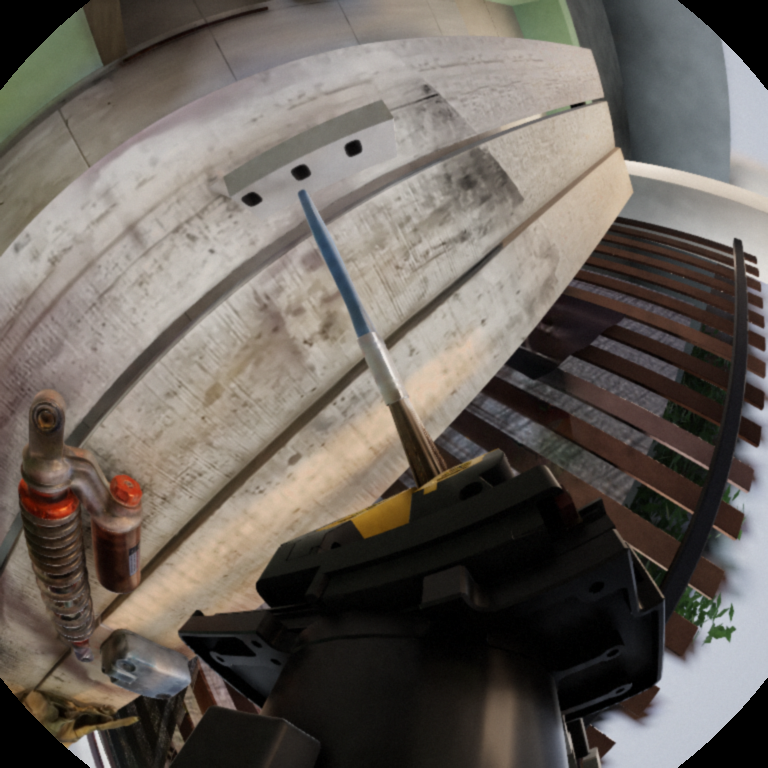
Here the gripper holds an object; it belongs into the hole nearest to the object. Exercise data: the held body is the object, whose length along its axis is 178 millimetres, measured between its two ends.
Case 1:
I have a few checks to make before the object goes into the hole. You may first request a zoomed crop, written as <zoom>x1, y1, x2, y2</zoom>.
<zoom>230, 140, 350, 260</zoom>
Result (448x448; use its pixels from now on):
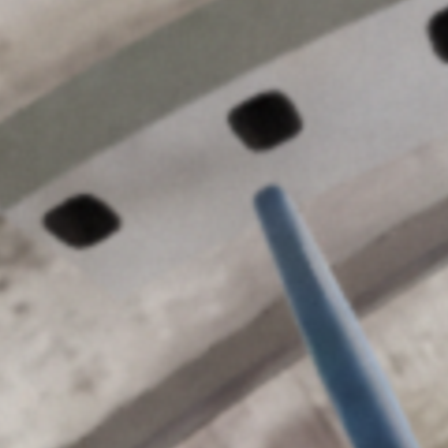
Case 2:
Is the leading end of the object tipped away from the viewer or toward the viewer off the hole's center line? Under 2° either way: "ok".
Away
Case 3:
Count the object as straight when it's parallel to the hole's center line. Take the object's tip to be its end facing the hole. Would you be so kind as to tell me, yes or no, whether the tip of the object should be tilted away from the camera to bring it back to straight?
No
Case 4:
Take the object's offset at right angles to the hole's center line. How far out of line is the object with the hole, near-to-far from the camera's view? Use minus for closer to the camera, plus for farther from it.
+5.9 mm
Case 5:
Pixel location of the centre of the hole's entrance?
(266, 121)
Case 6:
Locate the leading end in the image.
(266, 189)
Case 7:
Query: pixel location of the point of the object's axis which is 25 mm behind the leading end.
(316, 296)
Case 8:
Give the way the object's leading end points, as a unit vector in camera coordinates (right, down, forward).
[-0.41, -0.90, 0.11]
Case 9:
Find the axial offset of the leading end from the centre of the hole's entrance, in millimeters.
8.8 mm
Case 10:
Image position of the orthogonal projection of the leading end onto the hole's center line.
(284, 162)
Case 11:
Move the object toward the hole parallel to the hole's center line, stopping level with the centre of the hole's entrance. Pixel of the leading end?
(248, 149)
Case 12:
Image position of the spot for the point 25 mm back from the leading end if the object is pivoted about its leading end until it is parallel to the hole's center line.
(319, 313)
